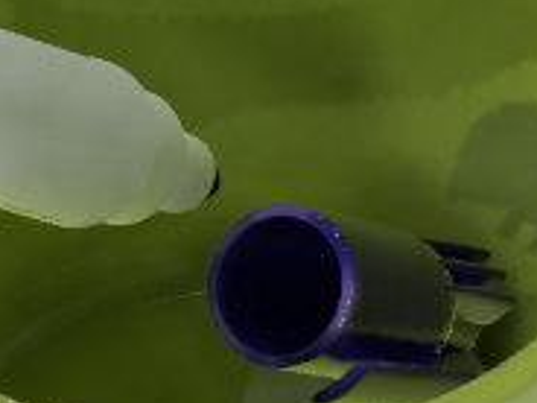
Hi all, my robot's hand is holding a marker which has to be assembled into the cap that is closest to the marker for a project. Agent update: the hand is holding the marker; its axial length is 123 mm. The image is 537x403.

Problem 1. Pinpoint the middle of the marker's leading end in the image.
(212, 183)

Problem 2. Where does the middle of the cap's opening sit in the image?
(279, 285)

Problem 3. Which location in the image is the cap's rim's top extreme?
(293, 216)

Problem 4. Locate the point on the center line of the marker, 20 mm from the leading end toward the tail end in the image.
(121, 155)

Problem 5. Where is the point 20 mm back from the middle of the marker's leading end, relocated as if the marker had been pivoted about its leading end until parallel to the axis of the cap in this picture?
(112, 161)

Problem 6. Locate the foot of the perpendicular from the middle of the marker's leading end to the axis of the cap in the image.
(192, 268)

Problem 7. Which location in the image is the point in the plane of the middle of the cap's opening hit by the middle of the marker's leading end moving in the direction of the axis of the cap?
(298, 202)

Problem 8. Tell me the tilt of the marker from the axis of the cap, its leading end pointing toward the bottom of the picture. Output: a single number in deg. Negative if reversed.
2

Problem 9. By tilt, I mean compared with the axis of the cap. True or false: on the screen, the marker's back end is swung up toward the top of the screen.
True

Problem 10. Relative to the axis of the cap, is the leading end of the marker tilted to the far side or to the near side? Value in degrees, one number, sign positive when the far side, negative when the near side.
2

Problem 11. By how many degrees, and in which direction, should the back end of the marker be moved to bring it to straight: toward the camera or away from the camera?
2°, away from the camera
